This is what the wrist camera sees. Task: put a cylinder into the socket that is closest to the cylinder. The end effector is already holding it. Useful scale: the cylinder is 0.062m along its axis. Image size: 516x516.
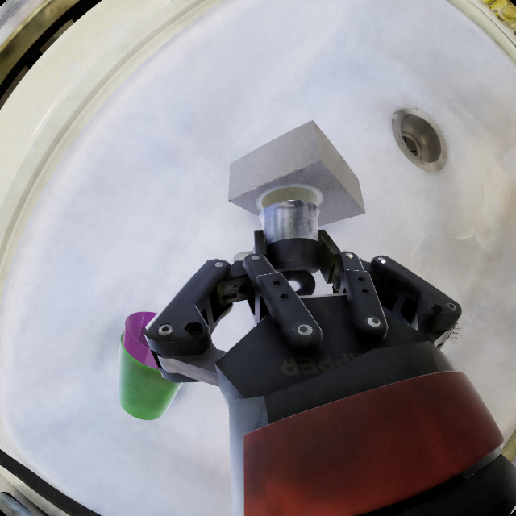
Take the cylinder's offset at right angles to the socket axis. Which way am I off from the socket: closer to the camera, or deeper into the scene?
Closer to the camera.
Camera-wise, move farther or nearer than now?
Farther
